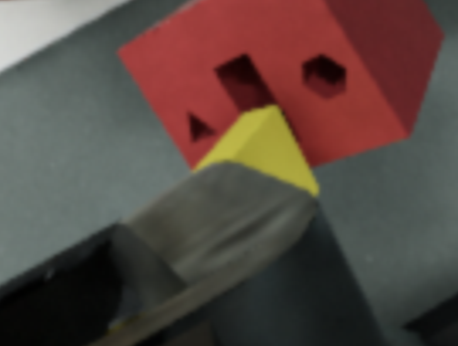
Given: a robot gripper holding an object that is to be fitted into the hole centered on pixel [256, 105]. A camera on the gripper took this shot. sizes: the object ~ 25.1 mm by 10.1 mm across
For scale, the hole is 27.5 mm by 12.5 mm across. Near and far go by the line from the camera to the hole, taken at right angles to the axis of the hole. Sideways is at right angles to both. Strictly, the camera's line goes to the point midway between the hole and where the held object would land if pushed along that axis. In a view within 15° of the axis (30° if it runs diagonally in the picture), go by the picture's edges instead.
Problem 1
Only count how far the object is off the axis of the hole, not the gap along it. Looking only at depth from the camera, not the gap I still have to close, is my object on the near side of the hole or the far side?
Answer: It's on the far side.
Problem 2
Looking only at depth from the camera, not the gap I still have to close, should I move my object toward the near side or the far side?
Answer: Toward the near side.
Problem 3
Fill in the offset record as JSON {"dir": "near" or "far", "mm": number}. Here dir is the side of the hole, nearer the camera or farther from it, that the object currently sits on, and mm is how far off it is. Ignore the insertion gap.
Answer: {"dir": "far", "mm": 3.0}
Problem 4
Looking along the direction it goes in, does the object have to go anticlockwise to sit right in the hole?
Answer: Yes
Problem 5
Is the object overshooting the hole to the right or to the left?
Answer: right
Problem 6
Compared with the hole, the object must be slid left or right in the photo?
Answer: Left
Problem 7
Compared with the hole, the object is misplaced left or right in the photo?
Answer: Right
